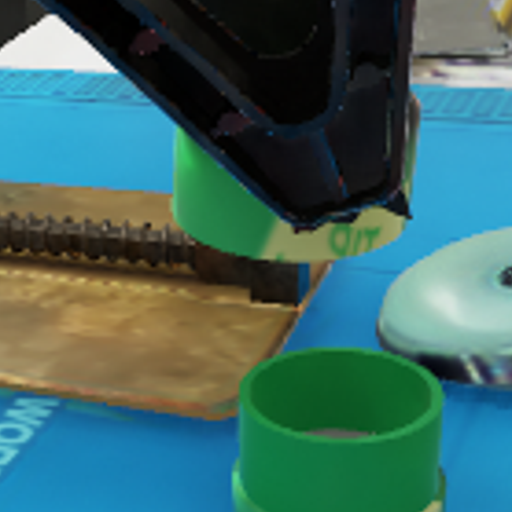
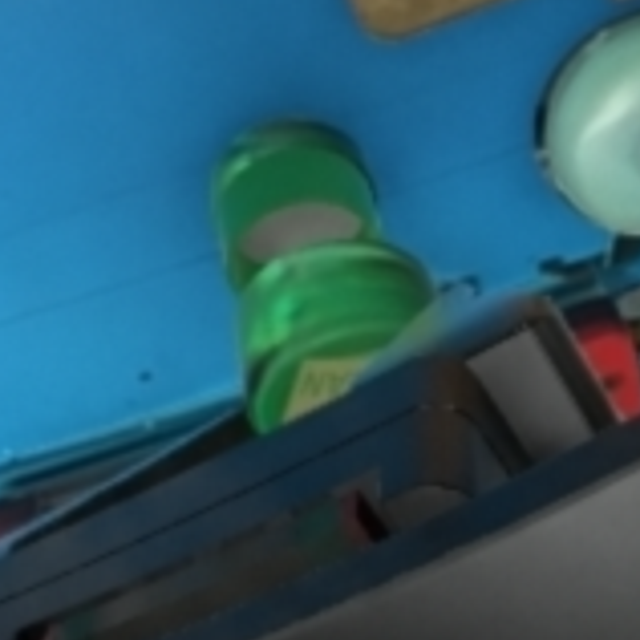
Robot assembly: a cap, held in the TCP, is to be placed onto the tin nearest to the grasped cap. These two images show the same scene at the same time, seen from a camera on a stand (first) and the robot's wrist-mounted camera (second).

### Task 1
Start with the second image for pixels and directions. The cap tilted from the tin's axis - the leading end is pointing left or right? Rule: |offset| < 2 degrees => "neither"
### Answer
neither
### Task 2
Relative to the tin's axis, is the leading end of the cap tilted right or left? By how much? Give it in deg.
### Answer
0 degrees
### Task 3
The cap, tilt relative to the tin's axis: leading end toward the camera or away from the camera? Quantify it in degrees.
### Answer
4 degrees toward
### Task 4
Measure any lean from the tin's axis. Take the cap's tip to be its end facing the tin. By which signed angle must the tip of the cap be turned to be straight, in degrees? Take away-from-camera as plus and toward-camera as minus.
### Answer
+4°
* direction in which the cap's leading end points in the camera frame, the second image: [-0.09, -0.53, 0.84]
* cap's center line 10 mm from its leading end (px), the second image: (348,365)
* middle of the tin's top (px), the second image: (306,262)
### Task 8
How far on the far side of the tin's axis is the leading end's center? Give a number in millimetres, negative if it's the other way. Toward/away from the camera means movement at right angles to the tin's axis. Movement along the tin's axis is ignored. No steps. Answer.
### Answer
-9
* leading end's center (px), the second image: (336,316)
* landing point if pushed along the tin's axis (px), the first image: (287,369)
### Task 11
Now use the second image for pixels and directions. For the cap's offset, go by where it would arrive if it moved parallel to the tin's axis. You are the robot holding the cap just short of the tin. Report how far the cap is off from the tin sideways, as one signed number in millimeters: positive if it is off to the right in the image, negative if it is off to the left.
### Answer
+3 mm
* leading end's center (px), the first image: (288,210)
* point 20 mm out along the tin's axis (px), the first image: (341,259)
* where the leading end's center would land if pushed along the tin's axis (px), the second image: (314,217)
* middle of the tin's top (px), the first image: (338,392)
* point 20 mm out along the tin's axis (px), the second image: (323,343)
